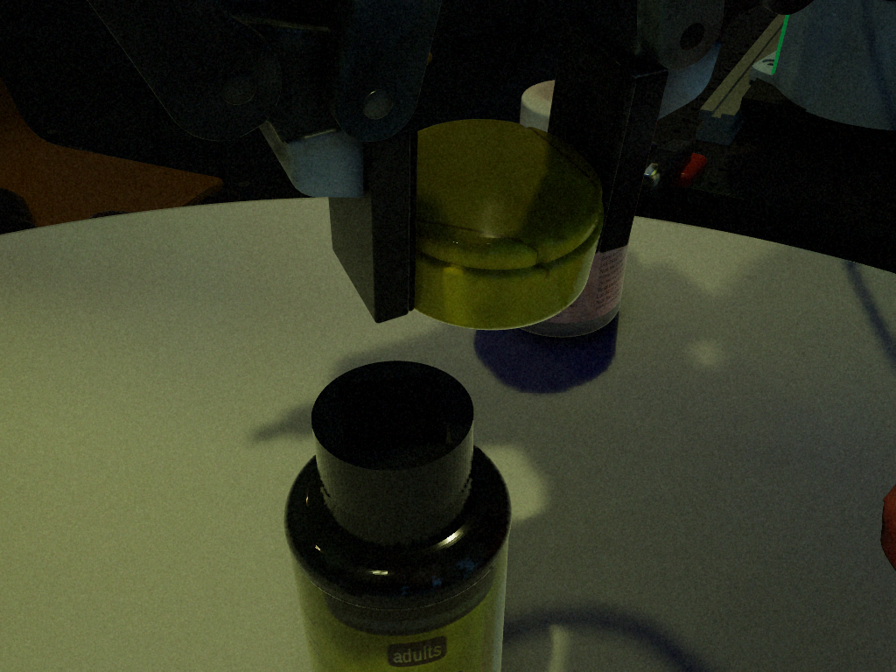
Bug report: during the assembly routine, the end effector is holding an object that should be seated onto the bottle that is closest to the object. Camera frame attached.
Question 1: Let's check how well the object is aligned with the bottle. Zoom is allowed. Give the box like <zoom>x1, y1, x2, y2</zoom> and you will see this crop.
<zoom>120, 100, 640, 620</zoom>
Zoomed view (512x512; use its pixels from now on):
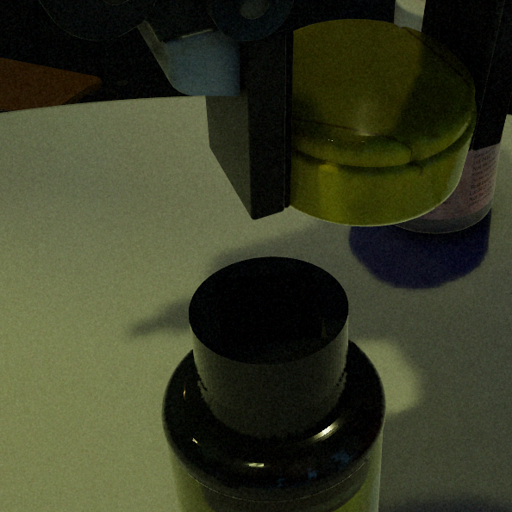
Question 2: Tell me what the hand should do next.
Tilt the object's tail end 3° to the left and 9° further from the camera, pivoting on its leading end. Shift the object 17.9 mm to the left and 7.4 mm nearer to the camera. Then guide it straight on.
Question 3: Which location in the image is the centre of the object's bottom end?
(357, 151)
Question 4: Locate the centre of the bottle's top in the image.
(268, 306)
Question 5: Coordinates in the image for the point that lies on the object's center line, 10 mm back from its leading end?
(361, 109)
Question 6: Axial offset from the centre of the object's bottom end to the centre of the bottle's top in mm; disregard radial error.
32.2 mm
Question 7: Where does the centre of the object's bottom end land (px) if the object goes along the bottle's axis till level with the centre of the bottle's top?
(354, 281)
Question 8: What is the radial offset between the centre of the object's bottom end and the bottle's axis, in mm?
19.4 mm
